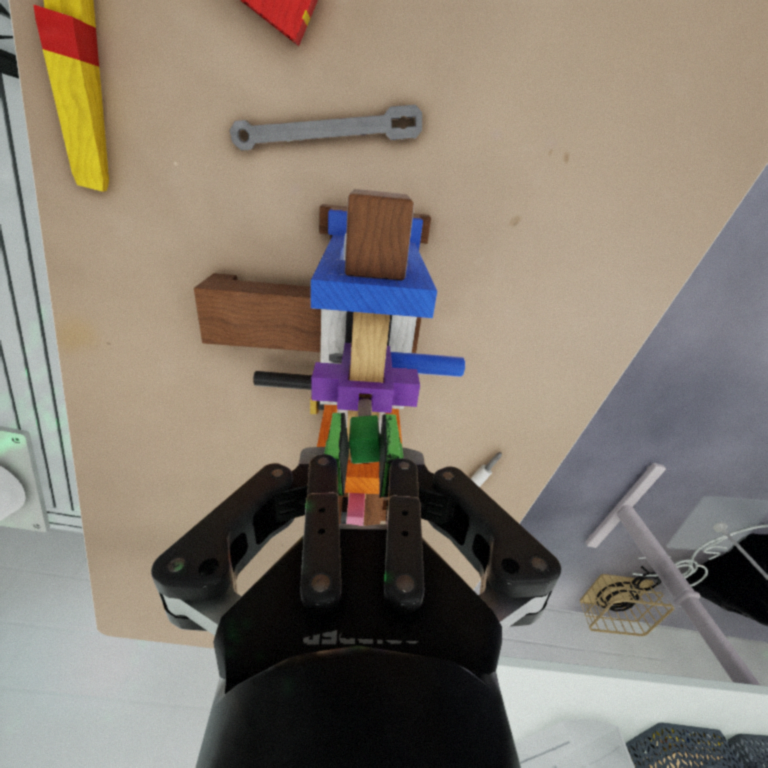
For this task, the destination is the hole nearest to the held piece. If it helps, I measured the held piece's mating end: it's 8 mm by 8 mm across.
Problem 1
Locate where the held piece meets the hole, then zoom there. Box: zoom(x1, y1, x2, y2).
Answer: zoom(320, 360, 420, 460)
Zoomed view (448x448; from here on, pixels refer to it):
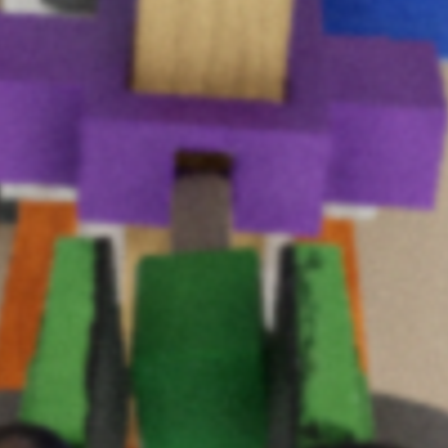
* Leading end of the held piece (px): [202, 188]
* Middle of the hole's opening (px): [202, 179]
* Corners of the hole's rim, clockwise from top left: [172, 150], [237, 154], [232, 208], [168, 204]
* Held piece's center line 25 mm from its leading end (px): [202, 285]
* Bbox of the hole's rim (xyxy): [168, 150, 237, 208]
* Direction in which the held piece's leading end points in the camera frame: [-0.05, -0.46, 0.89]
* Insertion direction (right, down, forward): [-0.02, -0.51, 0.86]
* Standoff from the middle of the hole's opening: 5.5 mm
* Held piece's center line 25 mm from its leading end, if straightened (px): [198, 294]
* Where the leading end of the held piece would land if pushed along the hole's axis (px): [202, 167]
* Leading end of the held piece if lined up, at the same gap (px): [202, 200]
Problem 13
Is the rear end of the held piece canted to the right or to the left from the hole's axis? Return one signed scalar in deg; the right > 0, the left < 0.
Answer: 1.1
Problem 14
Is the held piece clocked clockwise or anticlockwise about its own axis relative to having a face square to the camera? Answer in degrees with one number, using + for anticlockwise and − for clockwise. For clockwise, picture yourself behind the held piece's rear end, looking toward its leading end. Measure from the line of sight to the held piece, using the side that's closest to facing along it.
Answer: 4.9
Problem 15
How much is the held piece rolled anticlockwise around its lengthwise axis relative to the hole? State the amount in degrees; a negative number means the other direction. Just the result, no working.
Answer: 9.0
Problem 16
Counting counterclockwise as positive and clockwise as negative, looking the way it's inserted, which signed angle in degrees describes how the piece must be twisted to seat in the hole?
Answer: -9.0°
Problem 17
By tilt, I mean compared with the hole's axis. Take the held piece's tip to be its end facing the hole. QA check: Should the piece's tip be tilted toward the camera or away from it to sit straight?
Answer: The tip should be tilted 3.3° toward the camera.
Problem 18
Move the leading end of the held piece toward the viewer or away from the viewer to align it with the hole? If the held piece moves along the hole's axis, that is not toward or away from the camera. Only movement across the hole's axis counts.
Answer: Away
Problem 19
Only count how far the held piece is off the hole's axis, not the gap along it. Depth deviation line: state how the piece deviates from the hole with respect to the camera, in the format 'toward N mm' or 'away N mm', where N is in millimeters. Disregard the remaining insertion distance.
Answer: toward 2.1 mm
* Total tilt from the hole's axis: 3.4°
